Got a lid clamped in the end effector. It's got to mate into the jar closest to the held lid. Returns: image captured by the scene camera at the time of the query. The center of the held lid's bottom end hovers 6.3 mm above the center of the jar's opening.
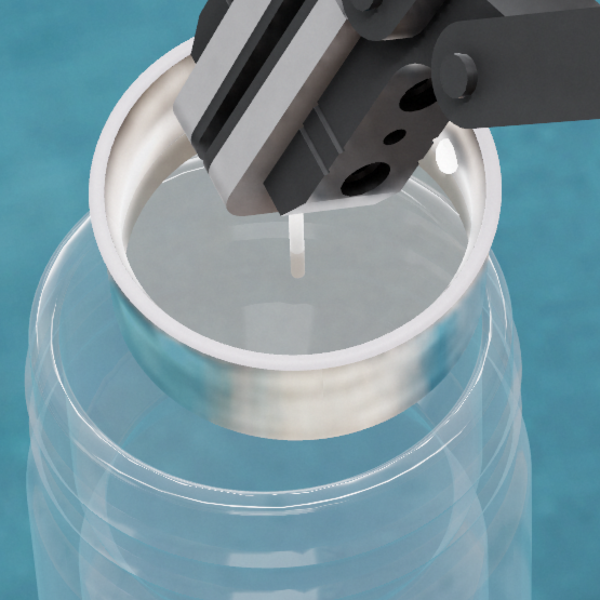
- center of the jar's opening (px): (269, 320)
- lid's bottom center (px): (298, 274)
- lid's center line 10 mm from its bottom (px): (296, 235)
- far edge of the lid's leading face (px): (289, 113)
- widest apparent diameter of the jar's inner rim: 428 px
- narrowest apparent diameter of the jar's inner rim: 324 px
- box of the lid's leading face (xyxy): [110, 114, 485, 440]
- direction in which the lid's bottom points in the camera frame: [0.04, 0.46, 0.89]
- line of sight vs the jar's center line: 39.8 degrees
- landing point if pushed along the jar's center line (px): (299, 306)

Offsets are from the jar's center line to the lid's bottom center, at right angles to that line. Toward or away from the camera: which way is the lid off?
Away from the camera

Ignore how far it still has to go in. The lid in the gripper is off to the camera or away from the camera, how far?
Away from the camera, 2 mm.

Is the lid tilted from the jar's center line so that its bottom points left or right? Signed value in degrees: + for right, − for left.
-0.3

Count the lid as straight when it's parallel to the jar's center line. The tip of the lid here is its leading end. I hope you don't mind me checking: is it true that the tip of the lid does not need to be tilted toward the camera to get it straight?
No

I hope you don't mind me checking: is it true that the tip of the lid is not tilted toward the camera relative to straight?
Yes
